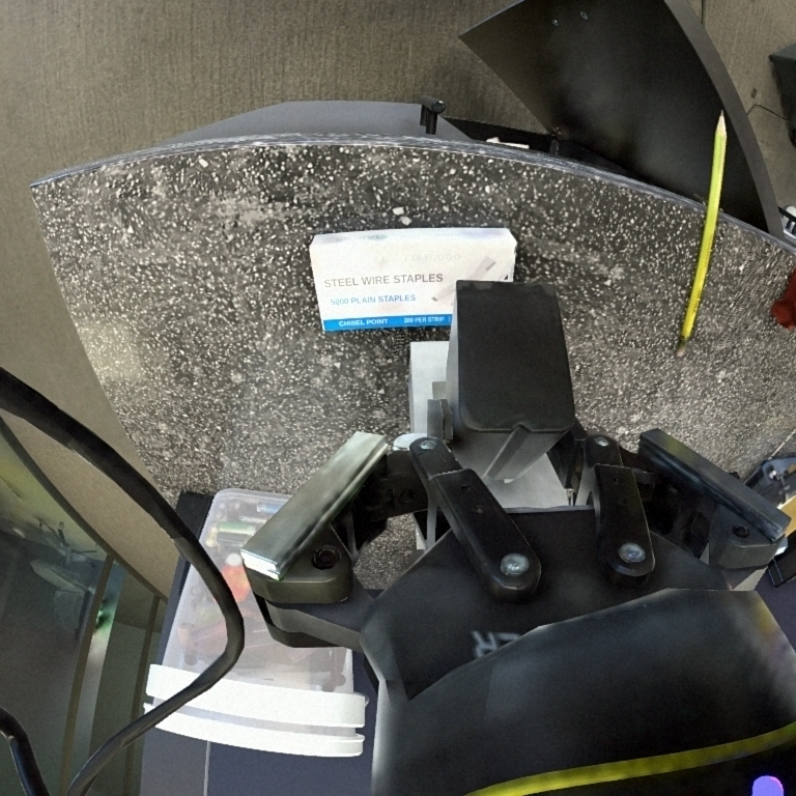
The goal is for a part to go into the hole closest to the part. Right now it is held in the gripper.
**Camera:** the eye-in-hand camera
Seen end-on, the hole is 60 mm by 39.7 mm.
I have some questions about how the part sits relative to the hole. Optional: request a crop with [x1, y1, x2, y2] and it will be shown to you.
[350, 270, 620, 540]
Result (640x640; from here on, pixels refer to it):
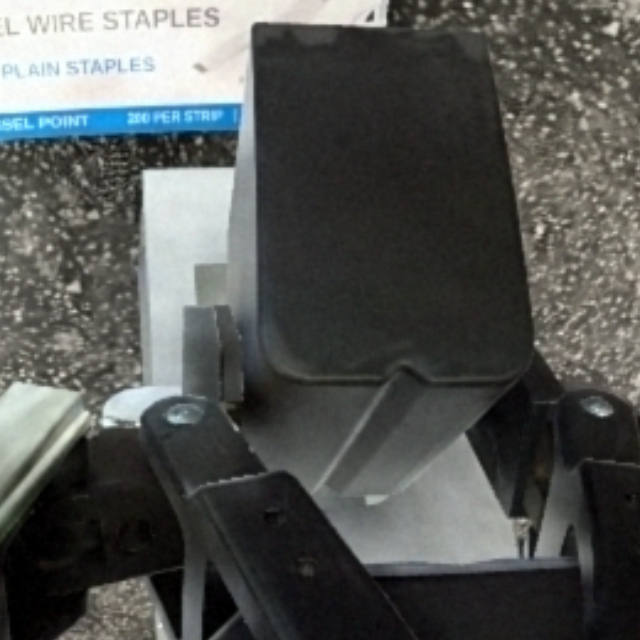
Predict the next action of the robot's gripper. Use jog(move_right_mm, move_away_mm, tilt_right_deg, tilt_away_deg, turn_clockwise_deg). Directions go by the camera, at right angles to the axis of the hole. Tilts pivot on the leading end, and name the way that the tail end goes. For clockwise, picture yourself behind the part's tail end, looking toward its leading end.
jog(-4.3, -1.9, -2, 8, -4)
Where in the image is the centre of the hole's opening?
x=293, y=377
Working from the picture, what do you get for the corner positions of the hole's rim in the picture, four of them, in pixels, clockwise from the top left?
x=193, y=263, x=363, y=258, x=402, y=504, x=208, y=515
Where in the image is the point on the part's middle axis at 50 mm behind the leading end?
x=366, y=252
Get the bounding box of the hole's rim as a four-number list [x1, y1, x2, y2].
[193, 258, 402, 515]
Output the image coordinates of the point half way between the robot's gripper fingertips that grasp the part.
x=342, y=348
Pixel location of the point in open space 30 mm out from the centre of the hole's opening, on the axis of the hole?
x=312, y=305
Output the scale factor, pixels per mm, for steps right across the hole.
4.7
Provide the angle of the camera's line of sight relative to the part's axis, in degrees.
22 degrees
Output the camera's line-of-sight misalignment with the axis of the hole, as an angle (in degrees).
28 degrees
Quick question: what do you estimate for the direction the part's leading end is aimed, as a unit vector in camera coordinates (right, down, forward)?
[0.05, 0.39, 0.92]
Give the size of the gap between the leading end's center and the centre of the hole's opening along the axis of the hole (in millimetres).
7 mm
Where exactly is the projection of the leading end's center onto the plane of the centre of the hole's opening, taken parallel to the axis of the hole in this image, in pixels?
x=314, y=375
